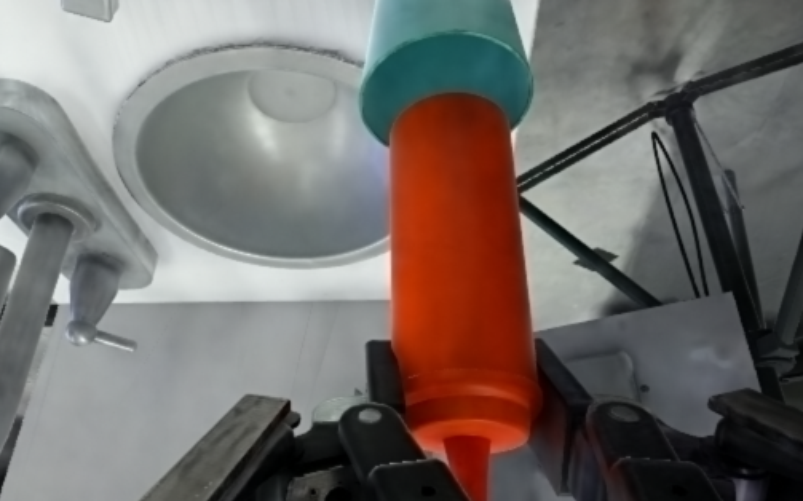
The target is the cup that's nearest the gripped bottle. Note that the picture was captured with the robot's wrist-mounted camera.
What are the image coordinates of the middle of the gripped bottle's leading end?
[448, 133]

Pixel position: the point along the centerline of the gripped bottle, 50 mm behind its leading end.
[457, 278]

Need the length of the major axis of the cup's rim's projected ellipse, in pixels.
168 px

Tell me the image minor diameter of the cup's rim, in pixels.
121 px

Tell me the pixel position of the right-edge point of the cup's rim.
[529, 93]

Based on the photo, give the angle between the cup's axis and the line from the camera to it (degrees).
44 degrees

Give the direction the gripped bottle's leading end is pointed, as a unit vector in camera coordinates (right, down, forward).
[0.06, -0.87, 0.49]

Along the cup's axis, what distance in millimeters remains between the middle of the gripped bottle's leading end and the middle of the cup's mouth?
1.4 mm

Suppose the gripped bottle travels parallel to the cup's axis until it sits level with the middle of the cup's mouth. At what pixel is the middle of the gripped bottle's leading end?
[448, 130]

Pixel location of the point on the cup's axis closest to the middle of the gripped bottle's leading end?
[444, 106]

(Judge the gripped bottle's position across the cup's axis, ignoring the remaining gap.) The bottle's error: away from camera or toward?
Away from the camera.

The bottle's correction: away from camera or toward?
Toward the camera.

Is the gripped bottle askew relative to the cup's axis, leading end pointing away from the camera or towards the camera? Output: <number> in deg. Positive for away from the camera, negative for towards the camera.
0

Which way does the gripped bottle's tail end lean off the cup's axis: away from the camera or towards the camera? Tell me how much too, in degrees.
0 degrees

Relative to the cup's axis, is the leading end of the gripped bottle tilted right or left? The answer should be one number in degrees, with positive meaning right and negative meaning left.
-1

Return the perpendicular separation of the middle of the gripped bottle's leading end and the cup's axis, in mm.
11.4 mm
